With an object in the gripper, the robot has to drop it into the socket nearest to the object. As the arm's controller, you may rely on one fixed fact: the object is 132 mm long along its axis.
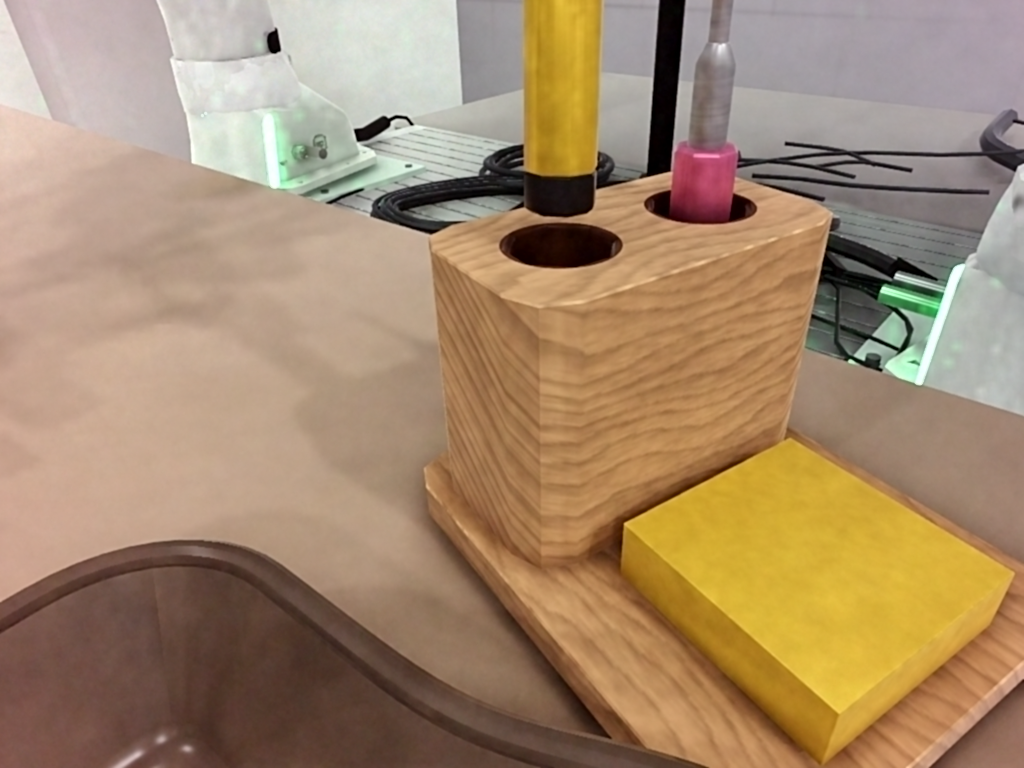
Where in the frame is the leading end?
[559, 209]
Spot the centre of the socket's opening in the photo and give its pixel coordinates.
[560, 244]
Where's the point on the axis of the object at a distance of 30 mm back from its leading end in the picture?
[563, 36]
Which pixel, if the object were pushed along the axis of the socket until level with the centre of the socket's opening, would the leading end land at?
[559, 244]
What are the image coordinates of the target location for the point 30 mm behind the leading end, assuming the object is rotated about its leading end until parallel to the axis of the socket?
[561, 38]
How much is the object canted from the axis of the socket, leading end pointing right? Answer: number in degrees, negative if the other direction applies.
-1
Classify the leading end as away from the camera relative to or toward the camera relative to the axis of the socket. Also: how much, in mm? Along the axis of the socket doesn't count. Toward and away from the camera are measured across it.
0 mm
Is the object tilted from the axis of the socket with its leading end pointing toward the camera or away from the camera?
toward
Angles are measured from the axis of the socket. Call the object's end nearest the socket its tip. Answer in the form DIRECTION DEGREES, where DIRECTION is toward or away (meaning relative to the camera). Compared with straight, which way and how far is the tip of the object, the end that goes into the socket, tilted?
toward 5
